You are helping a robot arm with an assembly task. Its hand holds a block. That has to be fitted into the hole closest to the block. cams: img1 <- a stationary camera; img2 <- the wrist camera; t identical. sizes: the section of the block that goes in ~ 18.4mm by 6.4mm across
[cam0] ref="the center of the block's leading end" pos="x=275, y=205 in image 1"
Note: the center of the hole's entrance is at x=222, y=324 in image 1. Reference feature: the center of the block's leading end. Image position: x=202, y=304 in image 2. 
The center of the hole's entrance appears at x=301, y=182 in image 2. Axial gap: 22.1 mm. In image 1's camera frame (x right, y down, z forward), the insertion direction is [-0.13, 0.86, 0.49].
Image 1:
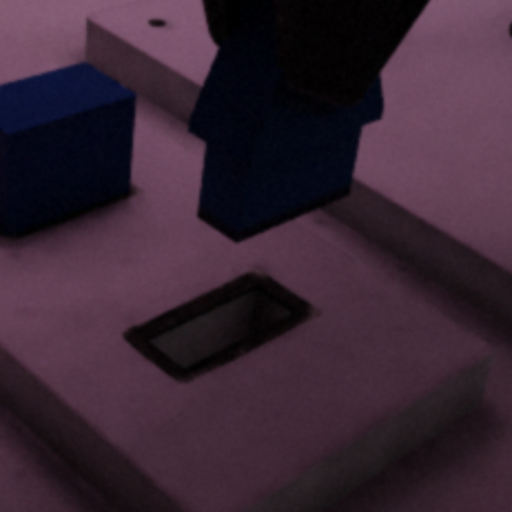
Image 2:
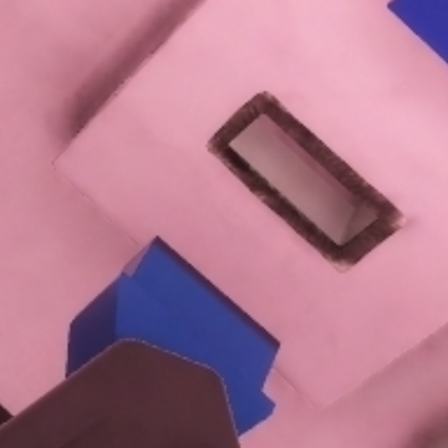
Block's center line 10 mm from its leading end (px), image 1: x=287, y=127
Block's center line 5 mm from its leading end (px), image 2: x=188, y=330

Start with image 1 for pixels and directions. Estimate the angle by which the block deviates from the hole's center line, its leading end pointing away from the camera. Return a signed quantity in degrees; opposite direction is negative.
-1
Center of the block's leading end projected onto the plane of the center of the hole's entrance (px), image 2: x=256, y=207
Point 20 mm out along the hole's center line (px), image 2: x=256, y=268
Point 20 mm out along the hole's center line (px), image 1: x=239, y=189

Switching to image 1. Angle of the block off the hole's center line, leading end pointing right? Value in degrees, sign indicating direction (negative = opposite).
-1

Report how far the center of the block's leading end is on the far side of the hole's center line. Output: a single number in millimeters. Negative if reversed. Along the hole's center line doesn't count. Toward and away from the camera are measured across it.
-6

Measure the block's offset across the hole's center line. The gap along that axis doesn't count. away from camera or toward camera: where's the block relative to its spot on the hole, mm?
toward camera, 6 mm
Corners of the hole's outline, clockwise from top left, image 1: x=144, y=337, x=258, y=283, x=297, y=311, x=183, y=369
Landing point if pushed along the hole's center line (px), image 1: x=254, y=357

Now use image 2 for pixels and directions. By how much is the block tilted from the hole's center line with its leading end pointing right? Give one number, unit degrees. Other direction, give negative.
-1
